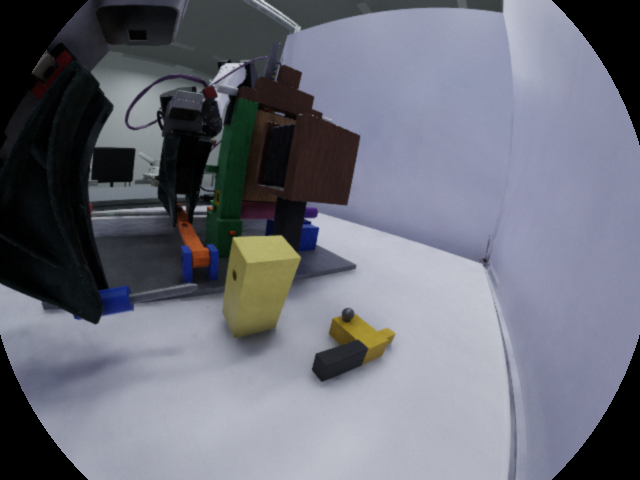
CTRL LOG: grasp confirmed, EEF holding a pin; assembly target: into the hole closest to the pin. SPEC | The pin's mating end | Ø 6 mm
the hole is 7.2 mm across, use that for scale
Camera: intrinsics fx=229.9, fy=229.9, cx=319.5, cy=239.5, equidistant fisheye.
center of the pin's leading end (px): [197, 286]
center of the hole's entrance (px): [234, 275]
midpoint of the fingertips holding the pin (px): [107, 300]
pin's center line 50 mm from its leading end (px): [120, 300]
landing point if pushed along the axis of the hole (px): [233, 281]
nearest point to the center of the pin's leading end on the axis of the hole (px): [198, 279]
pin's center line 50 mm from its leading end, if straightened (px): [117, 293]
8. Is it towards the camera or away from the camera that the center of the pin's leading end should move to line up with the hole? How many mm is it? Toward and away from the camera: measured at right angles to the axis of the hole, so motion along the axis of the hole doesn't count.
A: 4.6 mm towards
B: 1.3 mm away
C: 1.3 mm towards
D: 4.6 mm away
A
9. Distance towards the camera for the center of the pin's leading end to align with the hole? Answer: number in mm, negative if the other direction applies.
+4.6
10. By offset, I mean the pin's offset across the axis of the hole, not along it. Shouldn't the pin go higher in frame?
Yes
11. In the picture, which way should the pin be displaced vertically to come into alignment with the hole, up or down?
Up
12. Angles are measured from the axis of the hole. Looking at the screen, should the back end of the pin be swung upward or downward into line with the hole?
upward
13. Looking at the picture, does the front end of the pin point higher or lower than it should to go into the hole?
higher
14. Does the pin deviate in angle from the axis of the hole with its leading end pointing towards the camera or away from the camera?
towards
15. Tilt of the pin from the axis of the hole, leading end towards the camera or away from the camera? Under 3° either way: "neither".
towards
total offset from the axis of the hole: 6.1 mm
